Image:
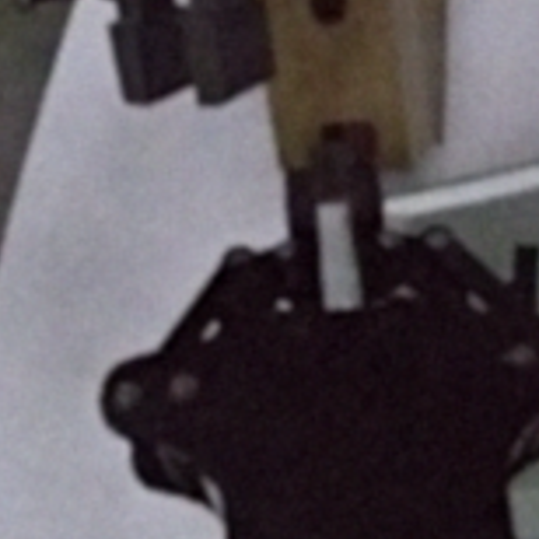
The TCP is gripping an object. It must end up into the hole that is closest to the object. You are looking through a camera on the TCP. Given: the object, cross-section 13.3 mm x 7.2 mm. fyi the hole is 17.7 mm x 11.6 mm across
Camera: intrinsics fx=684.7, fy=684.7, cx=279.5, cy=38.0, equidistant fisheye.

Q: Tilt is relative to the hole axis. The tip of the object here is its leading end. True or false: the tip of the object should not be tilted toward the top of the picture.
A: True
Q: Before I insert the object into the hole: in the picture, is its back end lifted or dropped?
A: Dropped
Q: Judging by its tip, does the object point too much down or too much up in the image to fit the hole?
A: up
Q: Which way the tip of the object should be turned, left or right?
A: It should be turned to the right.
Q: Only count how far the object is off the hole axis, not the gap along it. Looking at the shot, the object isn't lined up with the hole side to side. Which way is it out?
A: Left
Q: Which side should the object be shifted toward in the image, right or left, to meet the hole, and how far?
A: Right, 3 mm
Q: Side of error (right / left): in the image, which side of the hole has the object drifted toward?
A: Left
